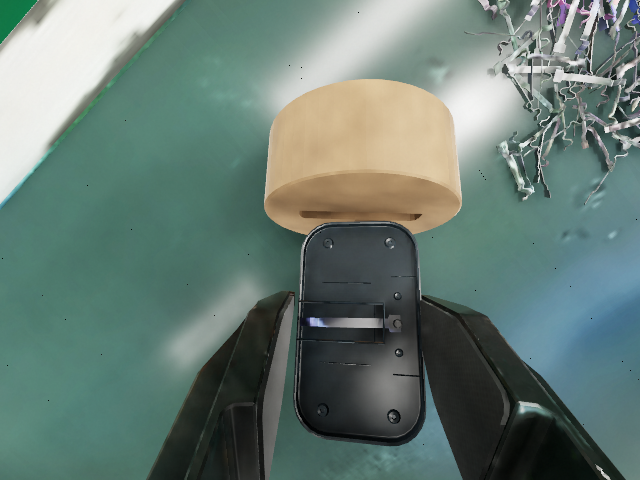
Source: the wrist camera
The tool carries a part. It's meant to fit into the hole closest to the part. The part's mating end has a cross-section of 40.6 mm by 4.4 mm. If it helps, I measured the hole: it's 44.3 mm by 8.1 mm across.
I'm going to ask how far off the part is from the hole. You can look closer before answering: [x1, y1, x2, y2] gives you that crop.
[220, 150, 550, 480]
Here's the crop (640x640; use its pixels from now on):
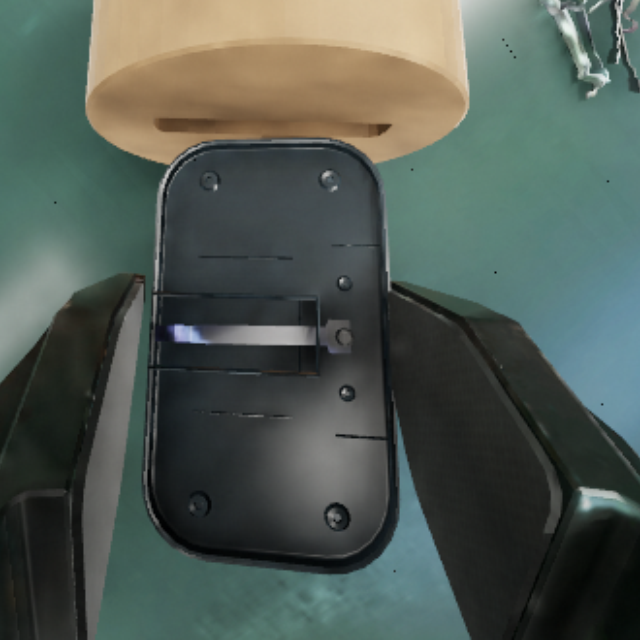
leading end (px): (268, 141)
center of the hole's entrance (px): (269, 128)
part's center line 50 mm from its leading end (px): (267, 430)
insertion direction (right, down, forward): [0.03, -0.97, 0.26]
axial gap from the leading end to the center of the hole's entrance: 3.3 mm
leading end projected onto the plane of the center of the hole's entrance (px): (268, 125)
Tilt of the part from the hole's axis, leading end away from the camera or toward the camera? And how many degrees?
0°
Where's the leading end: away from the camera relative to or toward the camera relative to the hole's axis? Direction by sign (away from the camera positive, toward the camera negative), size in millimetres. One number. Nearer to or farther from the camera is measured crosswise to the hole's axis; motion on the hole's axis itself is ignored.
-1.6
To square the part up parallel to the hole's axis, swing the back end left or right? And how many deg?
right, 1°
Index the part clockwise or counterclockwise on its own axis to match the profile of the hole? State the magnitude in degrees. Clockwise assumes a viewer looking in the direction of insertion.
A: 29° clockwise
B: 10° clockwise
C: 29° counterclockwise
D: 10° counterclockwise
B
